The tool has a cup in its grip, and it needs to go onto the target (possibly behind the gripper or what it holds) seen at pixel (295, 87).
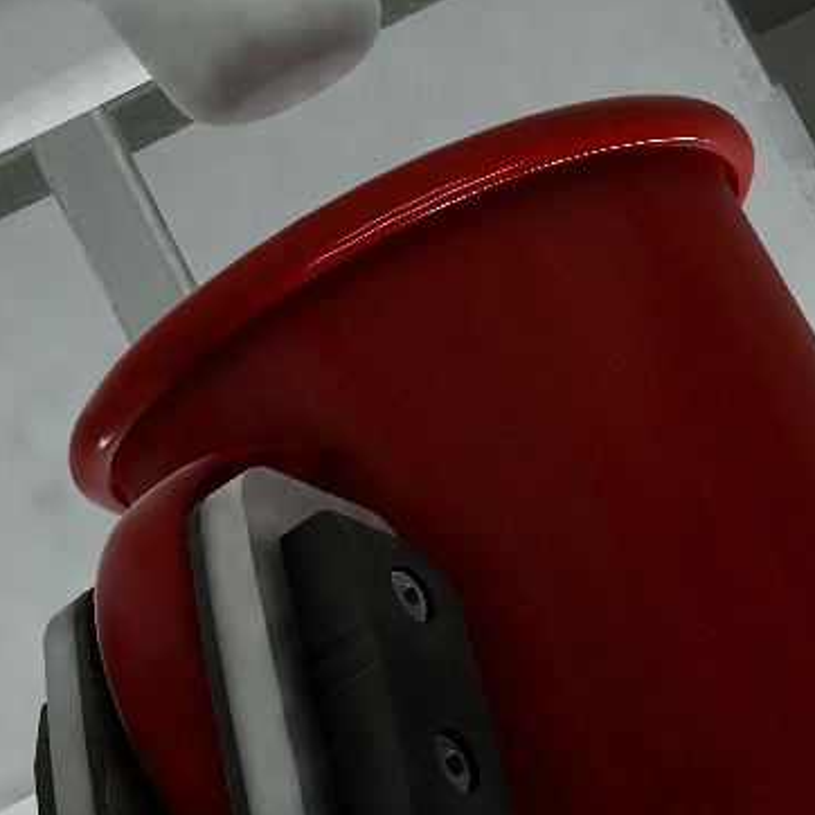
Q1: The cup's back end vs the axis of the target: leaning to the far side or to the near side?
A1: Near side
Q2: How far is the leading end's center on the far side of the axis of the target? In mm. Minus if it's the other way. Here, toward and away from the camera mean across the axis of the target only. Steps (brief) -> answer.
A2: Leading end at (409, 309), target at (295, 87)
Gap along the axis ≈ 30.7 mm
Pushed straight on, it lands at (297, 94)
Its miss has a component of 6.8 px to the far side
Scale that way ≈ 1.96 px/mm
Offset = 6.8 / 1.96 = 3.5 mm
Answer: 3.5
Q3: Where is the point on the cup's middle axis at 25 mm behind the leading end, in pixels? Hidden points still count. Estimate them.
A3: (500, 484)
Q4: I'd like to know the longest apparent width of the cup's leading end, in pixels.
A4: 745
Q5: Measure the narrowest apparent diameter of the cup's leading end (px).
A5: 237
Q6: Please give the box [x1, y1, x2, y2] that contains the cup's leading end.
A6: [65, 83, 732, 488]
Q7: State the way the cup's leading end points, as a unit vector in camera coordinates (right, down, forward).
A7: [-0.44, -0.85, 0.27]
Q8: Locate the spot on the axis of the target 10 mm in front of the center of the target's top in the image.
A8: (332, 158)
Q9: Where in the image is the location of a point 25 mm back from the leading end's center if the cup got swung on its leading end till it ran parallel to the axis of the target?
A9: (502, 488)
